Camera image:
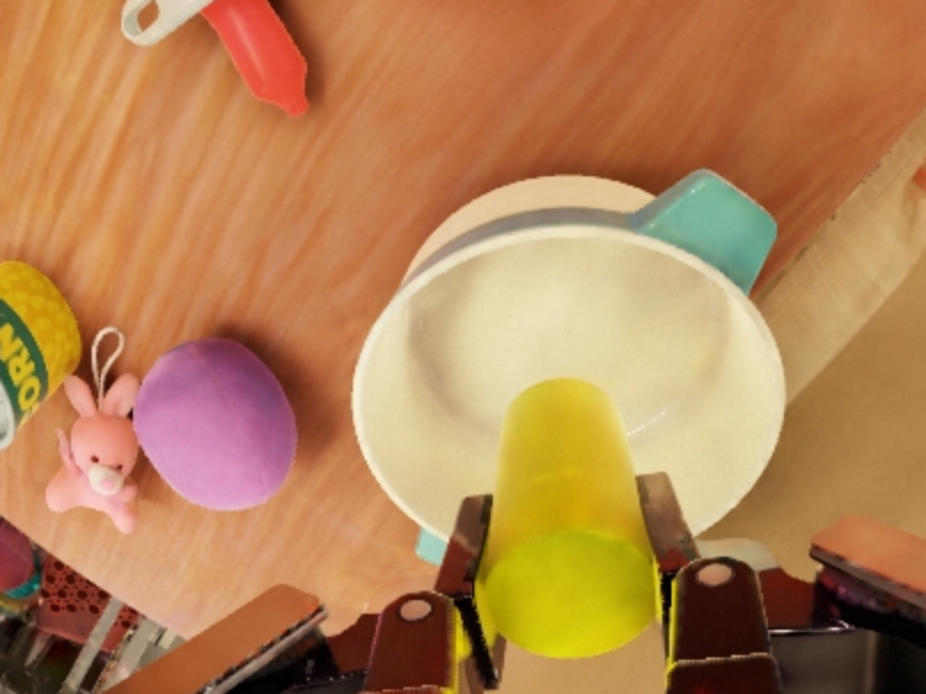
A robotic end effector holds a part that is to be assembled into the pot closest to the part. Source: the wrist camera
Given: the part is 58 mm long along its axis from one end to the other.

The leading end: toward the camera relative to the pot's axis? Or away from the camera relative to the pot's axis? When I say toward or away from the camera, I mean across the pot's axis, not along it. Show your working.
Leading end at (562, 433), pot at (570, 435)
Gap along the axis ≈ 21.3 mm
Pushed straight in, it lands at (561, 382)
Its miss has a component of 53.0 px toward the camera
Scale that way ≈ 2.88 px/mm
Offset = 53.0 / 2.88 = 18.4 mm
So: toward
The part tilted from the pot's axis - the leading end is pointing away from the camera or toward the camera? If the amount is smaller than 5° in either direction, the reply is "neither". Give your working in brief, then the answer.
If it were straight, the part would be seen about 40° from end-on
It's seen about 29° from end-on
Its tail end leans 40 - 29 = 11° toward the camera, so its leading end points away from the camera
So: away
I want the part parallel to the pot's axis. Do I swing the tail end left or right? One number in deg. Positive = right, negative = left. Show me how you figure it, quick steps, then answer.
Leading end at (562, 433)
50 mm back along its center line: (569, 569)
If it were straight, that would be at (564, 603)
The difference has a component of 5.7 px right
At about 5.69 px/mm, that's 5.7 / 5.69 = 1.0 mm
Its tail end leans asin(1.0 / 50) = 1° that way, so its leading end points left
So: -1
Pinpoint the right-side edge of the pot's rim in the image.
(775, 423)
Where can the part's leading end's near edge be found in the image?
(560, 377)
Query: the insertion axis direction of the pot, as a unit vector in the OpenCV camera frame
[0.01, -0.42, 0.91]
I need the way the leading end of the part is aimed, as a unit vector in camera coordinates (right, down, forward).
[0.00, -0.24, 0.97]
